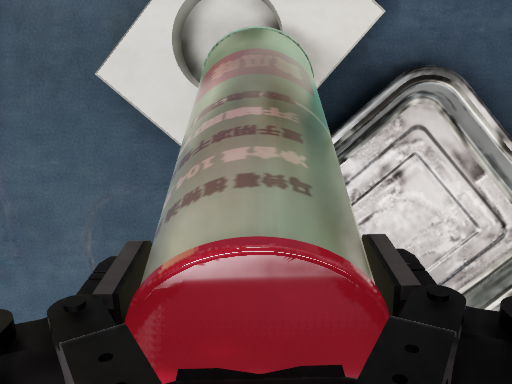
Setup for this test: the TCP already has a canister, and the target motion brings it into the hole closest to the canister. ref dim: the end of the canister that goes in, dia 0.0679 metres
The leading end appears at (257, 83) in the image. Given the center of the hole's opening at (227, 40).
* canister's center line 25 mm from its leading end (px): (257, 99)
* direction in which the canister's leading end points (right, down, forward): [0.00, -0.53, 0.85]
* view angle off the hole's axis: 6°
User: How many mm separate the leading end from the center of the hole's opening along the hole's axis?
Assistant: Hard to tell when looking along the axis: roughly 3 to 35 mm. A look from the side would help.
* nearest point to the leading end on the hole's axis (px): (225, 39)
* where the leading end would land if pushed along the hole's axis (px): (257, 83)
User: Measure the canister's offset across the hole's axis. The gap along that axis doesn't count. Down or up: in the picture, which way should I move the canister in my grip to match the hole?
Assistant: up
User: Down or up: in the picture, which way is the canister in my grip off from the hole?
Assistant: down
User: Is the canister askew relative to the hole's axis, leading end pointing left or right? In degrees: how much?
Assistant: 1° left
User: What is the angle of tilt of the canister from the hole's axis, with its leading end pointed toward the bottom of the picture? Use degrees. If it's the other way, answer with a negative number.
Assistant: -19
